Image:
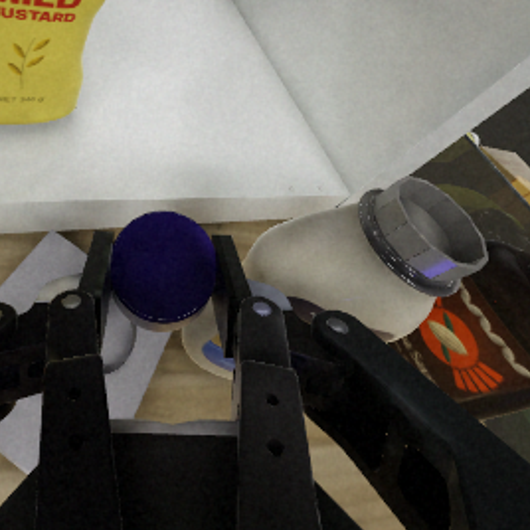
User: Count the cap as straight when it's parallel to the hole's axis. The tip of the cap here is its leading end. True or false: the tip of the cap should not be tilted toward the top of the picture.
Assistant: True

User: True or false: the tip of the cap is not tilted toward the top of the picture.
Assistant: False

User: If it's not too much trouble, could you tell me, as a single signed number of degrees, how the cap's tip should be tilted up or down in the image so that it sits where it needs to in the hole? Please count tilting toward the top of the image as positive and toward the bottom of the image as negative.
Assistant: -5.8°

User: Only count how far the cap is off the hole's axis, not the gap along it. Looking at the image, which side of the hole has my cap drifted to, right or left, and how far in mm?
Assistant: Right, 5.3 mm

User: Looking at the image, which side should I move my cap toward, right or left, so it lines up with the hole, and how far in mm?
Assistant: Left, 5.3 mm

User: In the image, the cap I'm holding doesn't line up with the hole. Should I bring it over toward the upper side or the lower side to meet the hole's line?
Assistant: upper

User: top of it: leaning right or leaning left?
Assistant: left
